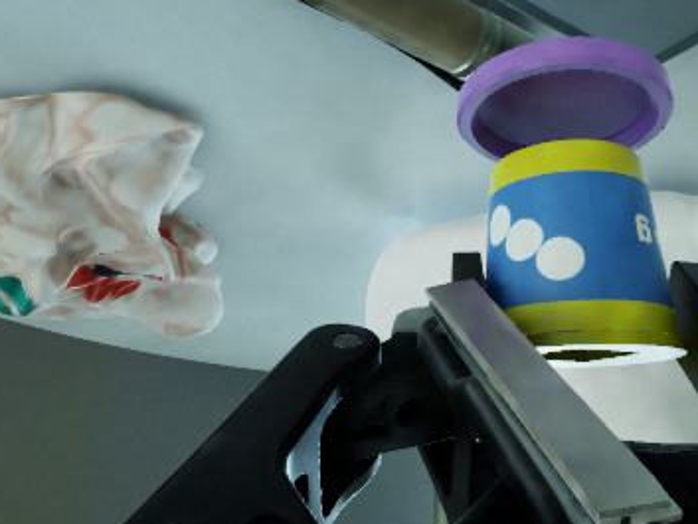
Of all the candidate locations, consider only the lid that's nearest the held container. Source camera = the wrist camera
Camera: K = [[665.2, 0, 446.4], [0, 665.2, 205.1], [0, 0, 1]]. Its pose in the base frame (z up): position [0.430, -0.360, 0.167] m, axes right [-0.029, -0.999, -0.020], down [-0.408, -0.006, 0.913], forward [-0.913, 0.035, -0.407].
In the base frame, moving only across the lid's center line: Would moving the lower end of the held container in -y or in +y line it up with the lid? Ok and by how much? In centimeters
+y, 0.2 cm
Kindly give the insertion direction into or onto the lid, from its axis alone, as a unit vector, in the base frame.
[0.00, 0.00, -1.00]
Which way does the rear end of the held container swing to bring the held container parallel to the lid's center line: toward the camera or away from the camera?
Toward
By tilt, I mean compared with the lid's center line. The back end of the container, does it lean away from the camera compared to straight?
Yes
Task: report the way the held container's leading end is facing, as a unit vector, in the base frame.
[0.09, 0.03, -1.00]
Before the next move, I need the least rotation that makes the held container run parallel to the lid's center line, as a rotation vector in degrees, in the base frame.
[-2, 5, 0]
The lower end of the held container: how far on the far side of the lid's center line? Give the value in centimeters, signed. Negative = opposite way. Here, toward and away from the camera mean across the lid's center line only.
1.3
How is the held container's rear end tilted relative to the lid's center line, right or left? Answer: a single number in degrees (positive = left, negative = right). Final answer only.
-1
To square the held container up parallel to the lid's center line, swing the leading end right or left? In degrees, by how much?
Right, 1°
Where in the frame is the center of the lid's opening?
(562, 123)
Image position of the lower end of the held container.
(565, 169)
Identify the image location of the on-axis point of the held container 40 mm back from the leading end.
(576, 327)
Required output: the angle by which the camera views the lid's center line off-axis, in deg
59°
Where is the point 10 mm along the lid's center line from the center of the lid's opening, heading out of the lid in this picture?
(564, 160)
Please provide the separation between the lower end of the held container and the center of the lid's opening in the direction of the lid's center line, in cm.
0.6 cm
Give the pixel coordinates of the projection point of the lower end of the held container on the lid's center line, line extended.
(563, 145)
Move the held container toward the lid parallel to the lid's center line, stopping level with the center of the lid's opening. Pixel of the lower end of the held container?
(563, 148)
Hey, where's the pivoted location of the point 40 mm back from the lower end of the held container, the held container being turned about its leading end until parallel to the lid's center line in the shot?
(574, 324)
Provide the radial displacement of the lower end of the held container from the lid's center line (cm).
1.3 cm
